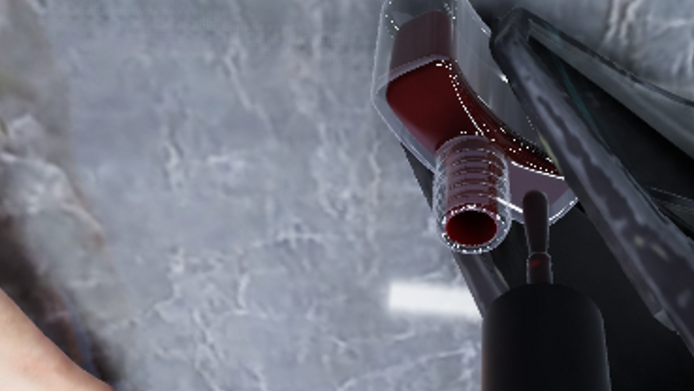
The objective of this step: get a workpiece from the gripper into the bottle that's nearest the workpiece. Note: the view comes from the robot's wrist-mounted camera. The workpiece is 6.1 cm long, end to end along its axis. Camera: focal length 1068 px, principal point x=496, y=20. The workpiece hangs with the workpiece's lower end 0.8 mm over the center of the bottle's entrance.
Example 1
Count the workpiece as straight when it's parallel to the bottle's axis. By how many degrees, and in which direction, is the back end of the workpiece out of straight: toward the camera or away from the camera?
6°, toward the camera
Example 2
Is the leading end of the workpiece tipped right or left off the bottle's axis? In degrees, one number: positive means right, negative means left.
0
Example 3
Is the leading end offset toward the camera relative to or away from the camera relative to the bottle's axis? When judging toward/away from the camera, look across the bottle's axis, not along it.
toward
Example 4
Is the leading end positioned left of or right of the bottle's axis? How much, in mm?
right, 9 mm
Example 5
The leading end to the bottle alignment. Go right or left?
left
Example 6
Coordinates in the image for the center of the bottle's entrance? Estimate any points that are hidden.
x=471, y=228
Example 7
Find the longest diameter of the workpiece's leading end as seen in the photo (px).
27 px
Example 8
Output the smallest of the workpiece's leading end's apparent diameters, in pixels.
21 px
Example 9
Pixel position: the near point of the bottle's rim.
x=471, y=211
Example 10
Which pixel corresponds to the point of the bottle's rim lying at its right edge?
x=496, y=228
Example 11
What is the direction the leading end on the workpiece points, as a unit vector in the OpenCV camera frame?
[0.00, -0.50, 0.87]
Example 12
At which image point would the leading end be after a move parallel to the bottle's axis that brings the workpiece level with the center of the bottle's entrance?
x=534, y=193
